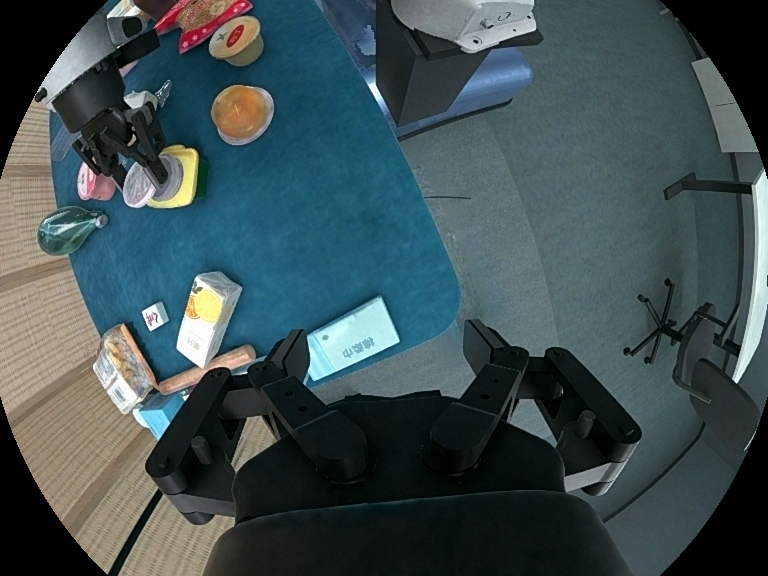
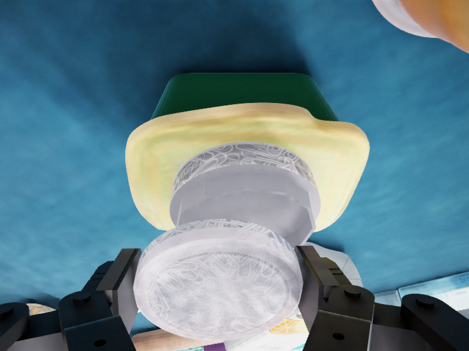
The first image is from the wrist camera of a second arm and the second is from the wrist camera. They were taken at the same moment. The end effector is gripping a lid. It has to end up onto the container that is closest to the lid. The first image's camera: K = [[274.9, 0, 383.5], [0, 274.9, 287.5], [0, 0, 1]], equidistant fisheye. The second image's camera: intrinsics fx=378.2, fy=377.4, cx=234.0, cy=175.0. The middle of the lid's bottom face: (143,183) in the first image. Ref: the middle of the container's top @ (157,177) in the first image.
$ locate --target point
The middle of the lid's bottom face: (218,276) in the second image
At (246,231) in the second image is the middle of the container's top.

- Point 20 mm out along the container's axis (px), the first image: (146,175)
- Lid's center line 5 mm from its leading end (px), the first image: (140,181)
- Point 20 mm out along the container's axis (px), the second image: (248,277)
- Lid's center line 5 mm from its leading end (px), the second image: (219,287)
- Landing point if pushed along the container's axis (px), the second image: (218,240)
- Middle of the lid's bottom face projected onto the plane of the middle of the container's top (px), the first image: (151,183)
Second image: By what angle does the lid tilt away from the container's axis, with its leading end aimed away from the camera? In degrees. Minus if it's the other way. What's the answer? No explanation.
+12.4
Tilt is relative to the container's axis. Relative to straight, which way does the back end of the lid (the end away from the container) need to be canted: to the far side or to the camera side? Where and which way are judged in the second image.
Far side
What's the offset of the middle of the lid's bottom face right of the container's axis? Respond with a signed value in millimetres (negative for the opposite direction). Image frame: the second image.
-11
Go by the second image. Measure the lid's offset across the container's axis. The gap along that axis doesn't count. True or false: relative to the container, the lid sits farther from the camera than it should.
True
